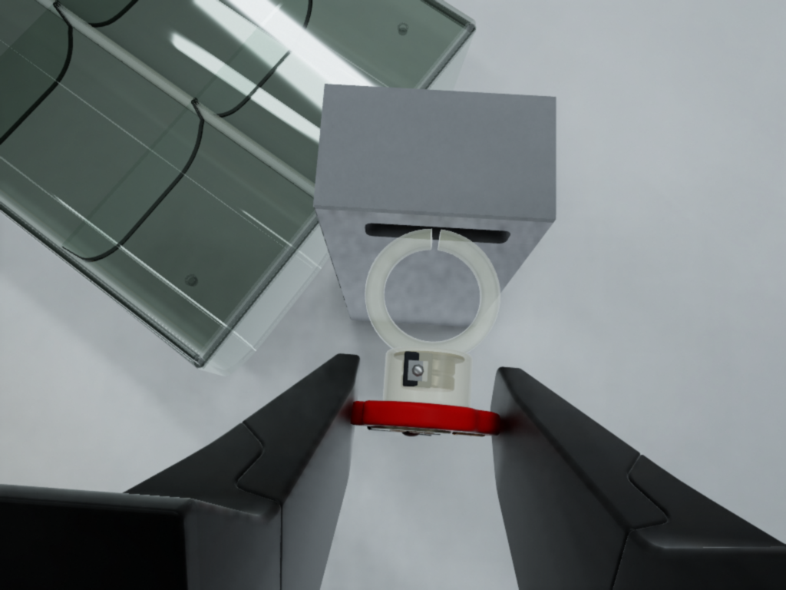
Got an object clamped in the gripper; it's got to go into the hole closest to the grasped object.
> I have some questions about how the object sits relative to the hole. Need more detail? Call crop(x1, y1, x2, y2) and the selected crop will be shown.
crop(260, 160, 680, 580)
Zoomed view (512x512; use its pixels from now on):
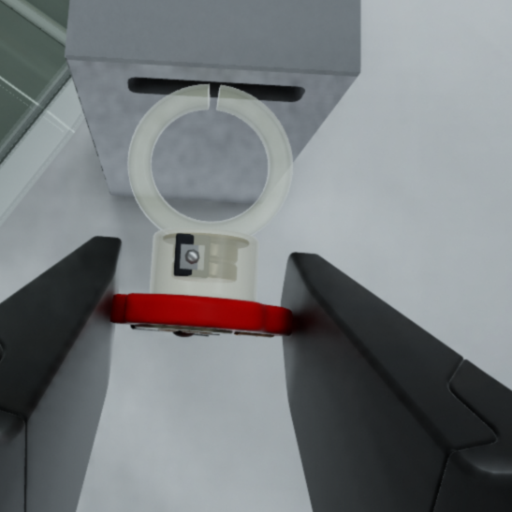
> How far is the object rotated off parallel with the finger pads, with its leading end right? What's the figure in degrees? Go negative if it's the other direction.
-0.5
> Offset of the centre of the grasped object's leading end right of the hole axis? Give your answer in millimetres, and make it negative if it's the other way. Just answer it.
0
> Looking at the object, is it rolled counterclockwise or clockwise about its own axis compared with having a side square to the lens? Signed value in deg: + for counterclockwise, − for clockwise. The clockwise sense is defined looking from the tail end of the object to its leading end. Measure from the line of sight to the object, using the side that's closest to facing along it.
-3.3
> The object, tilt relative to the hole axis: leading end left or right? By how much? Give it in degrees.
right, 0.4°
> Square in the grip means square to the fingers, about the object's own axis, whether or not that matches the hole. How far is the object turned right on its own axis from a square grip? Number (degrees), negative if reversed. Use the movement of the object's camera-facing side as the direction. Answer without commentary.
-1.2
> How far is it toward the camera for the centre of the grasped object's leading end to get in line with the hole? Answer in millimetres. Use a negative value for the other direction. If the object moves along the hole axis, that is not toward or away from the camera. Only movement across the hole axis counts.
-5
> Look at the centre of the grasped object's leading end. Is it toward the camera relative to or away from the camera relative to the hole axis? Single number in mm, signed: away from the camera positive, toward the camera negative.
-5
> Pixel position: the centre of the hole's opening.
(215, 89)
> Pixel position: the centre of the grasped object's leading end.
(214, 86)
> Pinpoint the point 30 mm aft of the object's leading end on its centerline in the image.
(202, 299)
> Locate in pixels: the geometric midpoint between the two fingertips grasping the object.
(194, 277)
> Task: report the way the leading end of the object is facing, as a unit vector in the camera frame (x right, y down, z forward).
[0.07, -0.97, 0.23]
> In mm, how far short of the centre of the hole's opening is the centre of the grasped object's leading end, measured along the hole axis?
1 mm
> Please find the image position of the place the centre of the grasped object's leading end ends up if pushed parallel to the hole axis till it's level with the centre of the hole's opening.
(214, 77)
